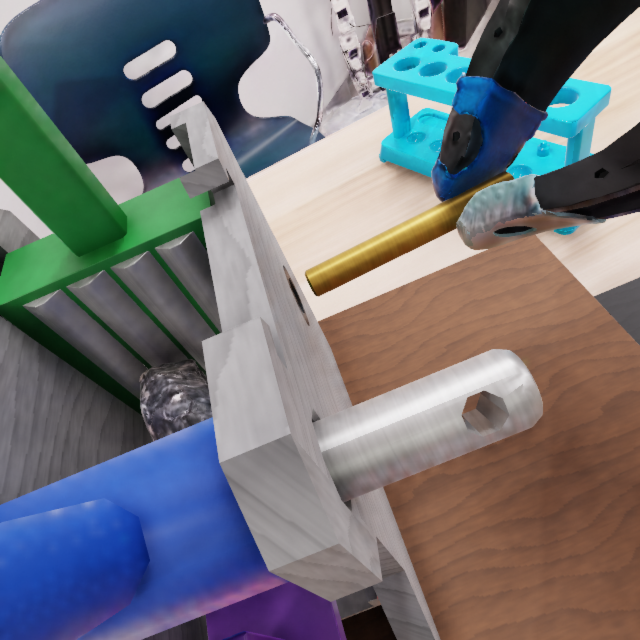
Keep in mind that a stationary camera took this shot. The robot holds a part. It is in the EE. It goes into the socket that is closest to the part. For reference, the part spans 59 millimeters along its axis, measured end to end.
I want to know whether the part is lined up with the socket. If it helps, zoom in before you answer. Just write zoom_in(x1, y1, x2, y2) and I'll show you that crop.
zoom_in(270, 210, 450, 390)
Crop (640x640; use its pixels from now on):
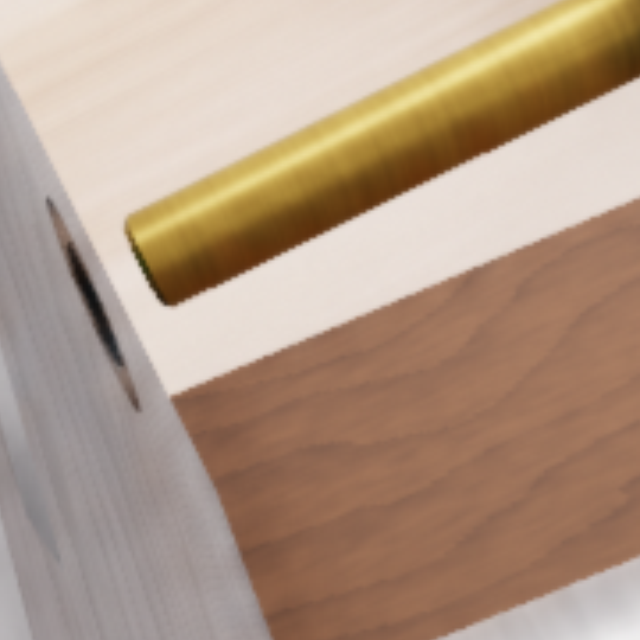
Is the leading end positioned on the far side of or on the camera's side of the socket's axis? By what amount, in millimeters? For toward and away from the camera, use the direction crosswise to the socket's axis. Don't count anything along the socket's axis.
Can't tell exactly from this view: probably between 2.0 mm to the camera's side and 12.0 mm to the far side. A closer look or another angle would help.
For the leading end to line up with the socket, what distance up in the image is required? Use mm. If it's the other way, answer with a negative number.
-1.4
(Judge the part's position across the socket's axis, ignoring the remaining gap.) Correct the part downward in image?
Yes
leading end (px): (142, 265)
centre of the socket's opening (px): (91, 305)
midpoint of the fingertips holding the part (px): (589, 74)
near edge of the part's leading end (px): (138, 266)
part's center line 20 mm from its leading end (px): (377, 148)
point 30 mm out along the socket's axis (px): (457, 157)
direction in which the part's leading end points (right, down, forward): [-0.89, 0.44, 0.09]
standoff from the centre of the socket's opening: 4.7 mm
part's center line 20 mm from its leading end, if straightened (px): (384, 167)
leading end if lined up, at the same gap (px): (148, 282)
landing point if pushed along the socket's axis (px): (86, 288)
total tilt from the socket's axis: 5 degrees
